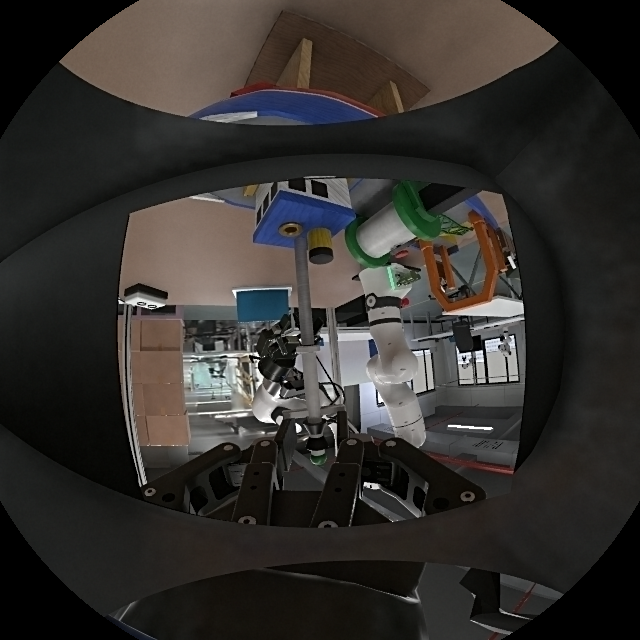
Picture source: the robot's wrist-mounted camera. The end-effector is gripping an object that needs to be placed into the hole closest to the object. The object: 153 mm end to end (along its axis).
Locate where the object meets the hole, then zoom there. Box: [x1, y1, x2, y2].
[250, 200, 350, 300]
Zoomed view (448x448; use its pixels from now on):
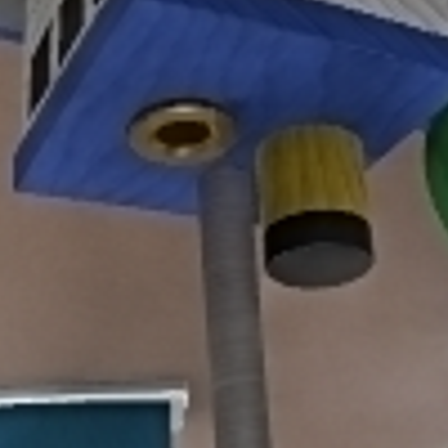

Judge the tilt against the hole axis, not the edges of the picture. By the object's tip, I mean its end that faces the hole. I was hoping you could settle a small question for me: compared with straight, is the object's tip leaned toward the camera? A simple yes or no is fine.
Yes

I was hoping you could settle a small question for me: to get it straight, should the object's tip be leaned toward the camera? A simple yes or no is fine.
No

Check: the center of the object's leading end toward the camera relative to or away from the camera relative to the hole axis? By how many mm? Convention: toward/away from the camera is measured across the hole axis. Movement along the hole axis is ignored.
0 mm

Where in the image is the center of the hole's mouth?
(183, 138)

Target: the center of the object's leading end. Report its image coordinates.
(222, 167)

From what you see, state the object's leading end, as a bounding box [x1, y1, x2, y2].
[197, 157, 247, 176]

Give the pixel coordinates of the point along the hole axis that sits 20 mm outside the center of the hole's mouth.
(188, 256)

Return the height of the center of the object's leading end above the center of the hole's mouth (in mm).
5

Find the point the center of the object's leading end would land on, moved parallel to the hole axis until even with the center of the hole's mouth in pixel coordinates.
(220, 136)

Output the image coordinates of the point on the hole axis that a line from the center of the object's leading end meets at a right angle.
(184, 168)
